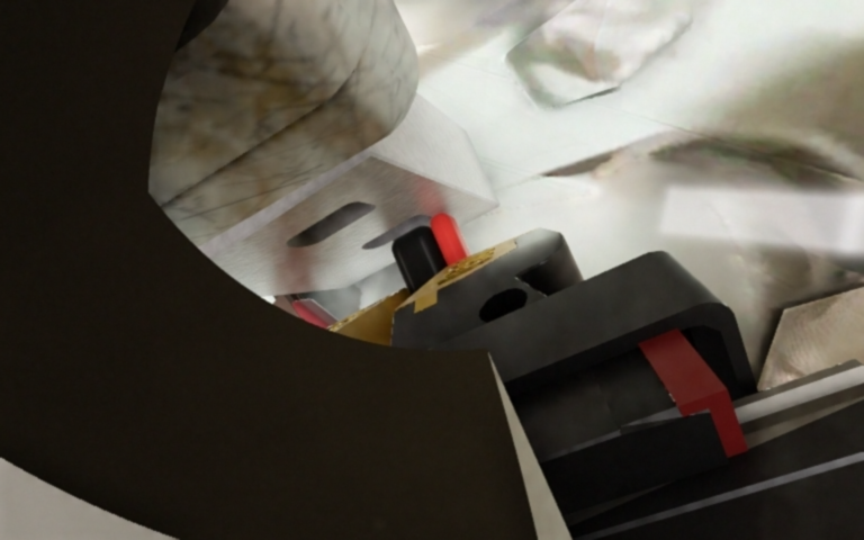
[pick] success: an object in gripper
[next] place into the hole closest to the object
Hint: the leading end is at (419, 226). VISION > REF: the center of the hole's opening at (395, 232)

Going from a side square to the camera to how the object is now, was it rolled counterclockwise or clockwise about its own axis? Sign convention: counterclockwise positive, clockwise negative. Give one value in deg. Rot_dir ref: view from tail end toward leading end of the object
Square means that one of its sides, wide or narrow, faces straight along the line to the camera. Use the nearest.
+18
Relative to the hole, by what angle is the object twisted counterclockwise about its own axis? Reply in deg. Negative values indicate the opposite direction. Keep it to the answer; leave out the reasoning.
-4
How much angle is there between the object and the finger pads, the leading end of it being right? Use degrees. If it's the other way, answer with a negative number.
0
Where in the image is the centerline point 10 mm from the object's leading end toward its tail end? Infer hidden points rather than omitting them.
(433, 258)
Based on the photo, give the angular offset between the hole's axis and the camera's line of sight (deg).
76 degrees
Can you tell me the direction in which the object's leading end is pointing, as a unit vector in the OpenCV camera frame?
[-0.39, -0.91, 0.16]
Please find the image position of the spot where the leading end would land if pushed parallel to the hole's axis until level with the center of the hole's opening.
(419, 226)
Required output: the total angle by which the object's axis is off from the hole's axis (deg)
1 degree
